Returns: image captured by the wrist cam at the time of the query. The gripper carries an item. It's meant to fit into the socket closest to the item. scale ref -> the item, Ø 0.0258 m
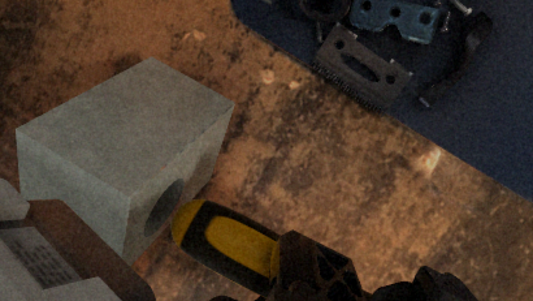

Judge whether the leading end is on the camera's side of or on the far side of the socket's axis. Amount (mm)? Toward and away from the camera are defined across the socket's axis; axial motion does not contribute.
far side, 10 mm
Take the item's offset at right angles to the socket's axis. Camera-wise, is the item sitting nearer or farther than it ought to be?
farther
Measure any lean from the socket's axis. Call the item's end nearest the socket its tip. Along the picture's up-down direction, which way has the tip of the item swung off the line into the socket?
Downward
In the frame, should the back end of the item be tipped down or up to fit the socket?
down
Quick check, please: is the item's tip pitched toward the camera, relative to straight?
Yes
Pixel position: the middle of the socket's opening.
x=164, y=207
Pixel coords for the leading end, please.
x=174, y=213
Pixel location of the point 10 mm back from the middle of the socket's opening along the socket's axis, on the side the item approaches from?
x=186, y=220
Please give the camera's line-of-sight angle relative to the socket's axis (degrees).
75 degrees
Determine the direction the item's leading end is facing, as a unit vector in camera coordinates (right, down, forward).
[-0.88, -0.47, 0.03]
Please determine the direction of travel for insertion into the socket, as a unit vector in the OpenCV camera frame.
[-0.87, -0.48, 0.12]
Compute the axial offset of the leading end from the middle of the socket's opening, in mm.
2 mm
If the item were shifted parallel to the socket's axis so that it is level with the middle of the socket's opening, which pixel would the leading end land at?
x=170, y=210
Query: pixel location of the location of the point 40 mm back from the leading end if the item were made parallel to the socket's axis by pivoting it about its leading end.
x=258, y=263
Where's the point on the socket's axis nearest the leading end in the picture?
x=169, y=210
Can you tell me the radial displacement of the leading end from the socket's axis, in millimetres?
10 mm
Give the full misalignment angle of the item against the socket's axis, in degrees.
5 degrees
